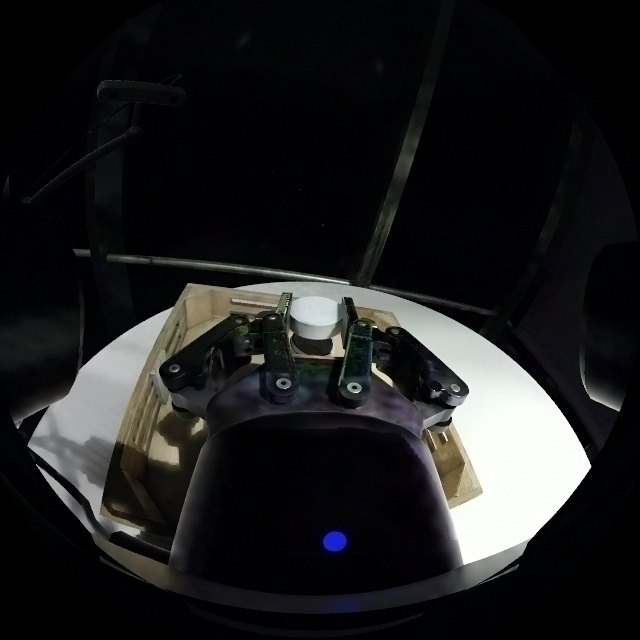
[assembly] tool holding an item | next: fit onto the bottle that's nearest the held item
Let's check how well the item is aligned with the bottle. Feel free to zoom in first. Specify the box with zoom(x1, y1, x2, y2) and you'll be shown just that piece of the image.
zoom(260, 280, 360, 380)
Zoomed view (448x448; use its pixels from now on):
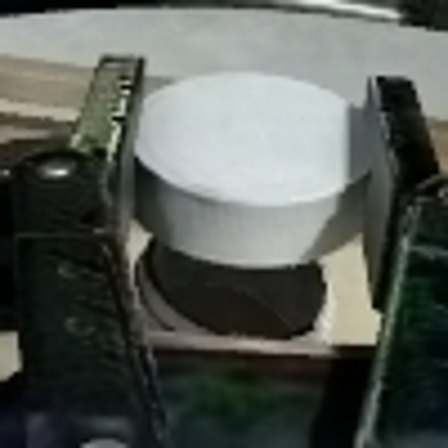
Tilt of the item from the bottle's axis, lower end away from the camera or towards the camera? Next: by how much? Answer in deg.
towards, 1°
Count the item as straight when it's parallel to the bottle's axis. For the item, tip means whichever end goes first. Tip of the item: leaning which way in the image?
Right
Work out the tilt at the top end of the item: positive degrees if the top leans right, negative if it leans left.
-10°
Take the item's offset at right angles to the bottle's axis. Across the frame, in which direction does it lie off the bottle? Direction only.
left
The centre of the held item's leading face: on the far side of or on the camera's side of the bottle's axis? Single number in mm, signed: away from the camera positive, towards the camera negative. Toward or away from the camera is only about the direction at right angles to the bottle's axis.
-4.6
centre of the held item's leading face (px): (247, 192)
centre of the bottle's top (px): (241, 270)
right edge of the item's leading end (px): (370, 212)
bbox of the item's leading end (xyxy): [124, 129, 370, 268]
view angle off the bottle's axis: 51°
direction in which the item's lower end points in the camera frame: [-0.08, 0.84, 0.54]
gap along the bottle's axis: 19.7 mm
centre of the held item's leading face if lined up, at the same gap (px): (269, 182)
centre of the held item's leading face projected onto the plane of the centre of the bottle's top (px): (220, 281)
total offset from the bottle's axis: 5.4 mm
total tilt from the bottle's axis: 10°
